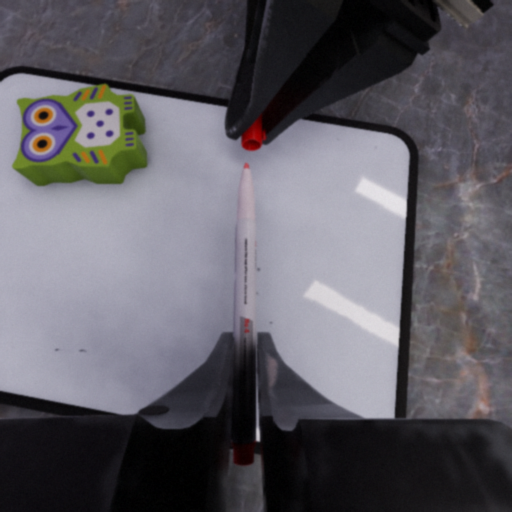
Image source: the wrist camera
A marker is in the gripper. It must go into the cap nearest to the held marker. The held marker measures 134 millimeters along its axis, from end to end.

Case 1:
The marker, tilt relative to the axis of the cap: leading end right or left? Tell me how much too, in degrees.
0°
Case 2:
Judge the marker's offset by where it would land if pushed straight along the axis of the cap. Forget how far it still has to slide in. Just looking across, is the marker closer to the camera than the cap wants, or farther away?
farther away
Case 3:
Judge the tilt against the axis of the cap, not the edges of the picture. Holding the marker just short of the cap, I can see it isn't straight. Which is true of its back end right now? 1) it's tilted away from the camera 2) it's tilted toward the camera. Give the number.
2
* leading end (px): (246, 163)
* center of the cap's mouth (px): (251, 145)
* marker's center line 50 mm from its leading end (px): (245, 256)
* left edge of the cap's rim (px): (242, 145)
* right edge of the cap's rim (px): (260, 145)
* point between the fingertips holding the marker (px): (245, 333)
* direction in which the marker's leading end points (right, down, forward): [0.00, -0.96, 0.29]
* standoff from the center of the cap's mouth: 8 mm
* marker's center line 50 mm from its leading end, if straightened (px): (246, 258)
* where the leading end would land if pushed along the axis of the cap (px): (246, 149)
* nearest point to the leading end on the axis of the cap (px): (251, 159)
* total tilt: 3°
